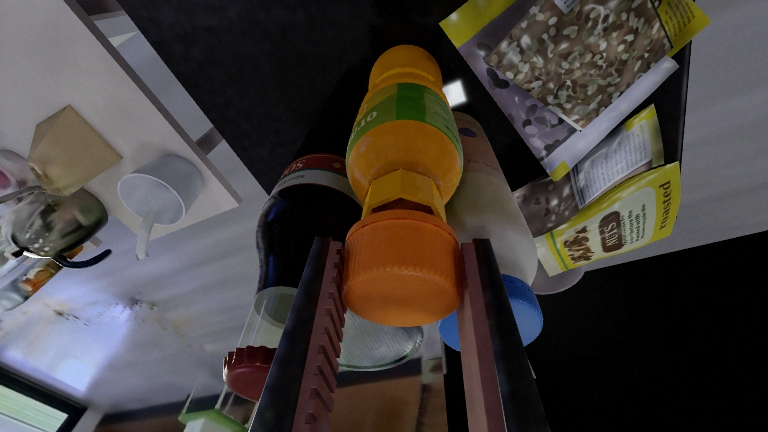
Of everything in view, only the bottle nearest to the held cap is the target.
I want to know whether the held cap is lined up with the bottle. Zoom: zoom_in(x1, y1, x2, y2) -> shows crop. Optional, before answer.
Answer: zoom_in(290, 120, 490, 320)
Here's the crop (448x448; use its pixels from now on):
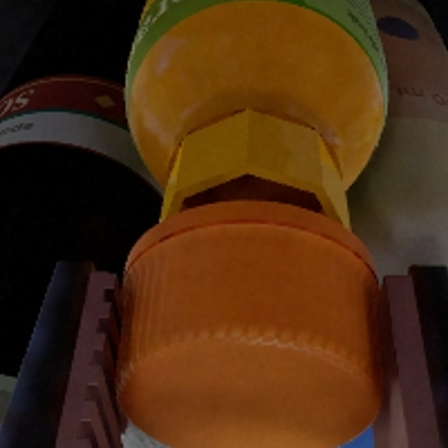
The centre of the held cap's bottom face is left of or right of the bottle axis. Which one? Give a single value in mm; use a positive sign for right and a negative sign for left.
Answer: 0
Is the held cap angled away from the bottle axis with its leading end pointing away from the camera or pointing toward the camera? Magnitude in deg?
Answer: toward, 10.5°
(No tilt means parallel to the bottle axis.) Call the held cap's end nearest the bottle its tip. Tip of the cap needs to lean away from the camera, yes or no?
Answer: Yes
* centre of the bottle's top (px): (252, 246)
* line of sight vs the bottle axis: 39.9°
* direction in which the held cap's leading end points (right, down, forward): [0.05, -0.74, 0.67]
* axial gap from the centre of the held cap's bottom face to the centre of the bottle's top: 8 mm
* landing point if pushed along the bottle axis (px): (250, 246)
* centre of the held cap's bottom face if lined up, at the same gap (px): (251, 285)
